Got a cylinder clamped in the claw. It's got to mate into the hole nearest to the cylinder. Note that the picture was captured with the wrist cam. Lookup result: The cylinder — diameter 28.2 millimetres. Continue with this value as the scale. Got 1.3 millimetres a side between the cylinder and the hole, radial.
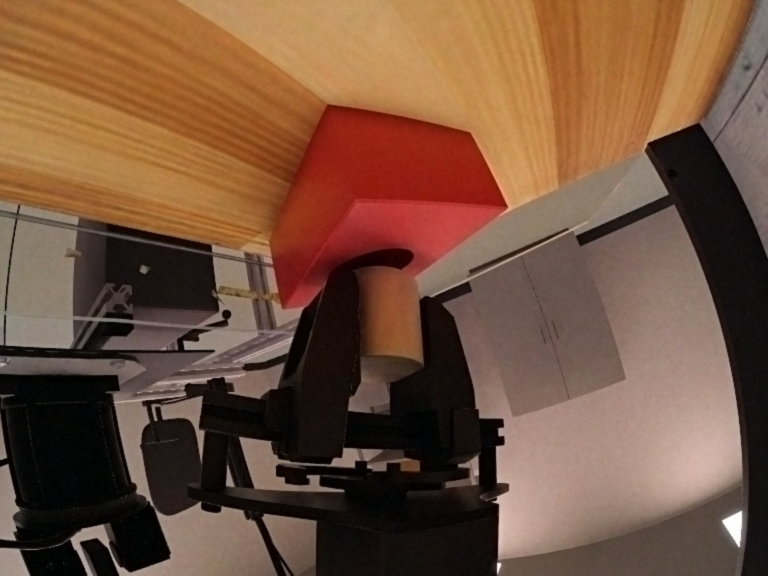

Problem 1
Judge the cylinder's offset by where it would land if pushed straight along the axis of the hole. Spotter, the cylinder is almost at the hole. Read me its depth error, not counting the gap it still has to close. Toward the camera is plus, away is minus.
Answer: -2.2 mm
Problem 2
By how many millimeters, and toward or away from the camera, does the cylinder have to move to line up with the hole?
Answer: 2.2 mm toward the camera.
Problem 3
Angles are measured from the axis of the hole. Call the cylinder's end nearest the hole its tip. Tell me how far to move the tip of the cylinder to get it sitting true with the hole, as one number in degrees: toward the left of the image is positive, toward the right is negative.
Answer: 13.6°
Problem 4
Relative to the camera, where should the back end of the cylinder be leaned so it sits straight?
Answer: Away from the camera
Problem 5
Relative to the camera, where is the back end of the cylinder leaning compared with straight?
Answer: Toward the camera
